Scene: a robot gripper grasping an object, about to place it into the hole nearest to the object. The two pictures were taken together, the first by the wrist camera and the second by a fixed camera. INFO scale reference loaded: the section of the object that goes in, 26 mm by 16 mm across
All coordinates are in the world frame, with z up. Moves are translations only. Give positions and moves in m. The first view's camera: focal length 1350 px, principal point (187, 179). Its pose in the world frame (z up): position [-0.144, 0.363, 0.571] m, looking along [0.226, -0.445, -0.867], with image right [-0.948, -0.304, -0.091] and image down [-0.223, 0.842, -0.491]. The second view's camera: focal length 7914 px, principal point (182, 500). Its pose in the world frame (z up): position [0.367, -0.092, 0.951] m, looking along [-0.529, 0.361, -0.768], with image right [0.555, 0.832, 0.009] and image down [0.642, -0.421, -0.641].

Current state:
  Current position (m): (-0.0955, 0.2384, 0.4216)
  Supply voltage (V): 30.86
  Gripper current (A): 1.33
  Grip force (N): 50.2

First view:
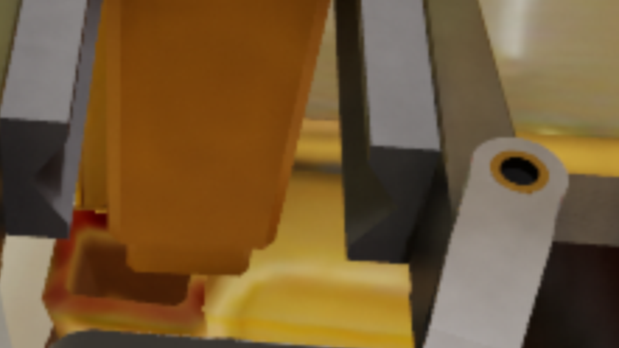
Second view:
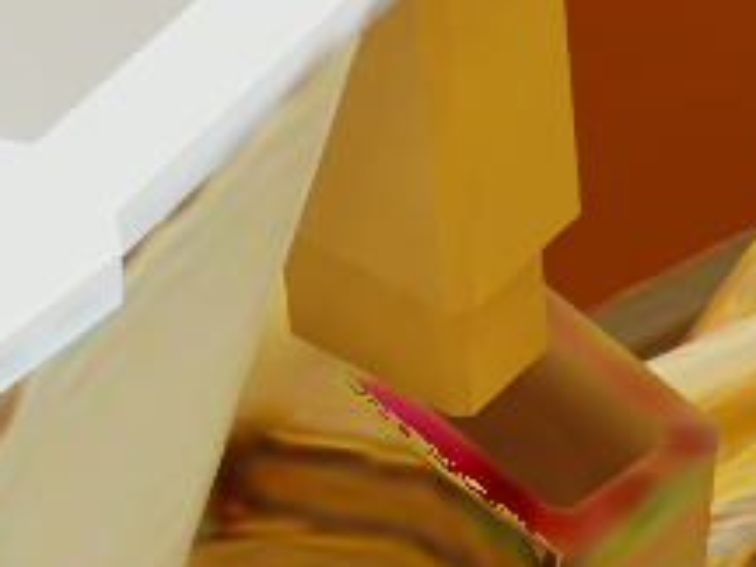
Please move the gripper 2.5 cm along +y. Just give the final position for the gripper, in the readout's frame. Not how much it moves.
(-0.0955, 0.2634, 0.4216)
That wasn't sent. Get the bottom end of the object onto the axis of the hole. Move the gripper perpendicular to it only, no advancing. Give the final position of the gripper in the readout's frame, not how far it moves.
(-0.0839, 0.2453, 0.4216)
